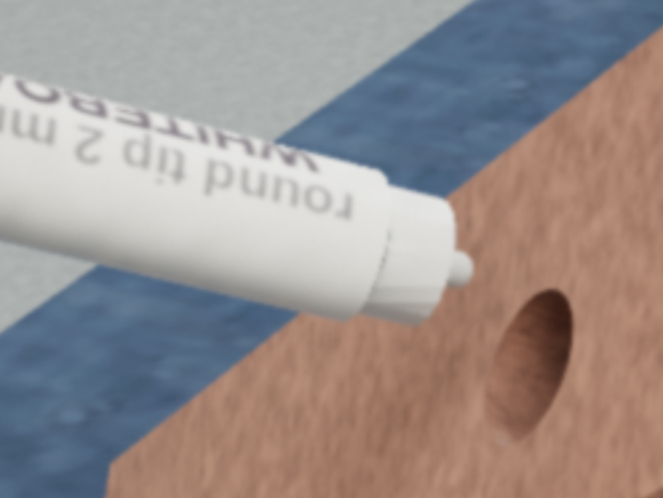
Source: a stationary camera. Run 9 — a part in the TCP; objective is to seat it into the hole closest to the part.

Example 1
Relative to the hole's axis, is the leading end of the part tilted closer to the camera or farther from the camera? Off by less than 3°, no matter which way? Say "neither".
neither
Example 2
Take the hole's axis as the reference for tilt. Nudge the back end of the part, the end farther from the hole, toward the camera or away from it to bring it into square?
Toward the camera
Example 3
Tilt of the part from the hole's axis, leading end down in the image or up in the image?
up
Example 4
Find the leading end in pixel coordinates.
[471, 274]
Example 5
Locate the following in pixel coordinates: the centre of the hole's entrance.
[528, 366]
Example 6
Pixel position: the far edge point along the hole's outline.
[495, 353]
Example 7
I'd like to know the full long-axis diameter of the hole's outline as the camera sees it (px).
163
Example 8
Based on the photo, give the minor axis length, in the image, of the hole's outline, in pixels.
72
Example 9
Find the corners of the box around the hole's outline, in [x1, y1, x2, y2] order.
[485, 289, 573, 444]
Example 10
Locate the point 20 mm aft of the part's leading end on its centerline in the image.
[295, 230]
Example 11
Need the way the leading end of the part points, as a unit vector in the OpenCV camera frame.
[0.92, 0.21, 0.33]
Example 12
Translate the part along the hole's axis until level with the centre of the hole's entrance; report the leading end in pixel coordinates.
[551, 303]
